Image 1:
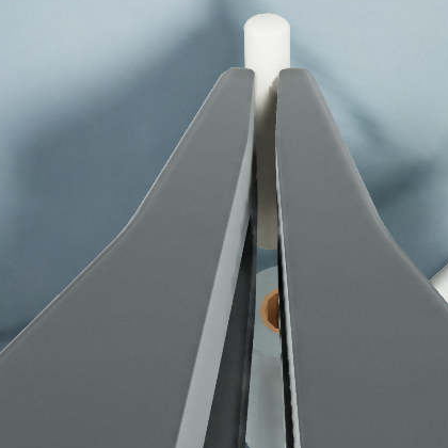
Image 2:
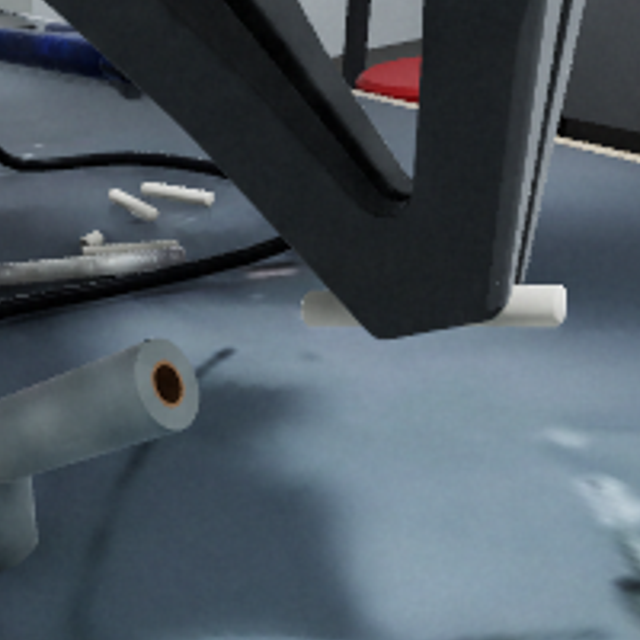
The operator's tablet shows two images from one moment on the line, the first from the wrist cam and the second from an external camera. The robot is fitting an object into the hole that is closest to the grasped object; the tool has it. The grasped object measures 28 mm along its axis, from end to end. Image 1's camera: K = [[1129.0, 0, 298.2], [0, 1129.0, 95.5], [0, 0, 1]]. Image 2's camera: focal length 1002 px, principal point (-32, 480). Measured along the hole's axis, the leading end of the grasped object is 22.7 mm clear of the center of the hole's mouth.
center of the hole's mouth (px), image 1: (286, 310)
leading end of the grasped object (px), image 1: (270, 239)
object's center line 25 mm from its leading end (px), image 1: (267, 48)
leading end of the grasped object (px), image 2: (307, 308)
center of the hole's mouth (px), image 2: (168, 383)
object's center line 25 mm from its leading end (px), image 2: (531, 306)
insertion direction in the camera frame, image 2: [-0.62, 0.20, 0.76]
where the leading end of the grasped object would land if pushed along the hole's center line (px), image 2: (166, 361)
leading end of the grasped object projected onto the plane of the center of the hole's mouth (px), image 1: (270, 329)
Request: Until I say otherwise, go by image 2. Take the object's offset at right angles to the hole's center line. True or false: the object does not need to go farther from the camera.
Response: True
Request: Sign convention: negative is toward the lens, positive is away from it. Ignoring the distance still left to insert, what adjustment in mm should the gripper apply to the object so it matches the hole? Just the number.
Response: -1
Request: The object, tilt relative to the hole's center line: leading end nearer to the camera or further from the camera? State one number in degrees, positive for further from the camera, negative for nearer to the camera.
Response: -5
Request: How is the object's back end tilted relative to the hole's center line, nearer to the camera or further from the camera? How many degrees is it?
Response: further, 5°
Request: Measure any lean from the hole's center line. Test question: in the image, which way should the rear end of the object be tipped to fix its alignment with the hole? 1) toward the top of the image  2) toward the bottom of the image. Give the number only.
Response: 1
